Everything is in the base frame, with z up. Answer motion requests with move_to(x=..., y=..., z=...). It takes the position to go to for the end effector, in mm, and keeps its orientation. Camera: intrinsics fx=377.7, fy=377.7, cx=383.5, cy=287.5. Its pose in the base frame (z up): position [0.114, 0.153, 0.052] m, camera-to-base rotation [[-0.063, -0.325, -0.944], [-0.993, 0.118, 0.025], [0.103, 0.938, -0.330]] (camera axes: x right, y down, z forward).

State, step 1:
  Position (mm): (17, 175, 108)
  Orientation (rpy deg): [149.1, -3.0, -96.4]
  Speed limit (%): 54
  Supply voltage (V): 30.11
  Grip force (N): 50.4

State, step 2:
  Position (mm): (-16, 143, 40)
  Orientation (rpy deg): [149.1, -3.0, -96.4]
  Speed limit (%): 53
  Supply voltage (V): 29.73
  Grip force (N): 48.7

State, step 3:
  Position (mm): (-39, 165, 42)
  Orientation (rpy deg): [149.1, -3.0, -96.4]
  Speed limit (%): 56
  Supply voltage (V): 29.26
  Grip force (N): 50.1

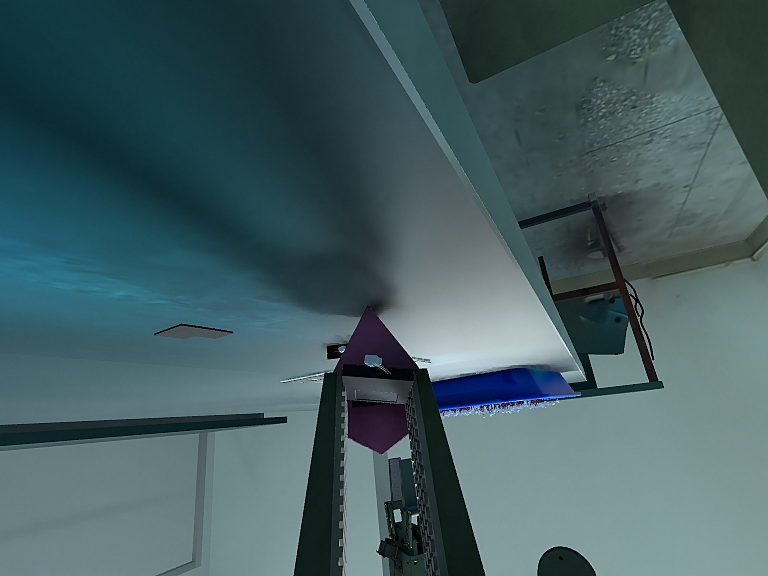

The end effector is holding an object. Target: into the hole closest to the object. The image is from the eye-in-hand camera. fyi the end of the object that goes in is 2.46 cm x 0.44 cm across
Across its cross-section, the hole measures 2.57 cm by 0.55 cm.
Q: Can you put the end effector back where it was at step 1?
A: move_to(x=17, y=175, z=108)
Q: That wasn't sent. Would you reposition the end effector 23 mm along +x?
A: move_to(x=-16, y=165, z=42)
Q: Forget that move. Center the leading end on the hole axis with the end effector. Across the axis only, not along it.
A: move_to(x=-39, y=165, z=42)
